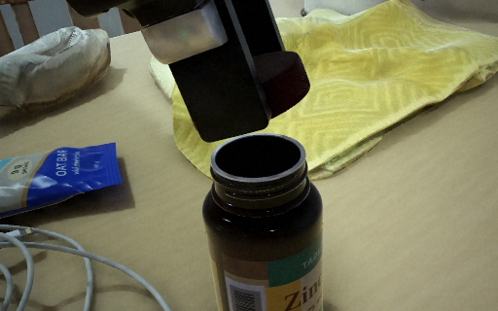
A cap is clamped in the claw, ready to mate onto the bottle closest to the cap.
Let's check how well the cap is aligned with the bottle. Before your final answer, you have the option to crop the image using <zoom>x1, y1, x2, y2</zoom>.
<zoom>180, 30, 380, 230</zoom>
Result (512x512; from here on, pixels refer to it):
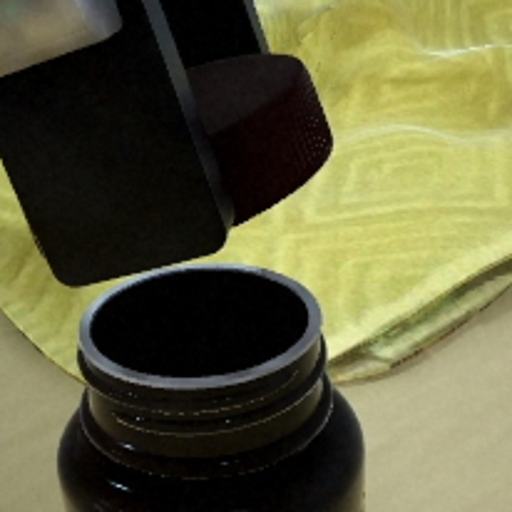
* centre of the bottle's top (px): [199, 318]
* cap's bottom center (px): [183, 190]
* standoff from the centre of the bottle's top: 21.5 mm
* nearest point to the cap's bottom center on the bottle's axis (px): [187, 179]

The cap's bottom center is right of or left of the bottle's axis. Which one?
left

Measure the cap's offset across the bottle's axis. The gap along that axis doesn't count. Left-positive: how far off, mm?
0.7 mm

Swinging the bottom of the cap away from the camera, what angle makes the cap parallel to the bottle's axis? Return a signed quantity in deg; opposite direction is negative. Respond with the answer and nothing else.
5

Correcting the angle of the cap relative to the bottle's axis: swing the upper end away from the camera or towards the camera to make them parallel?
towards

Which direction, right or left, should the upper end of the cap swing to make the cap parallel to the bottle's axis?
right

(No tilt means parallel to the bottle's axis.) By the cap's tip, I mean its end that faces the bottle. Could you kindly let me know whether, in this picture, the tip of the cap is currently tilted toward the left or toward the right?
The tip is tilted toward the right.

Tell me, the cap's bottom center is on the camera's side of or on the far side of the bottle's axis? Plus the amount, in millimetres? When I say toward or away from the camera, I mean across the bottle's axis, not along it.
3.6 mm to the camera's side
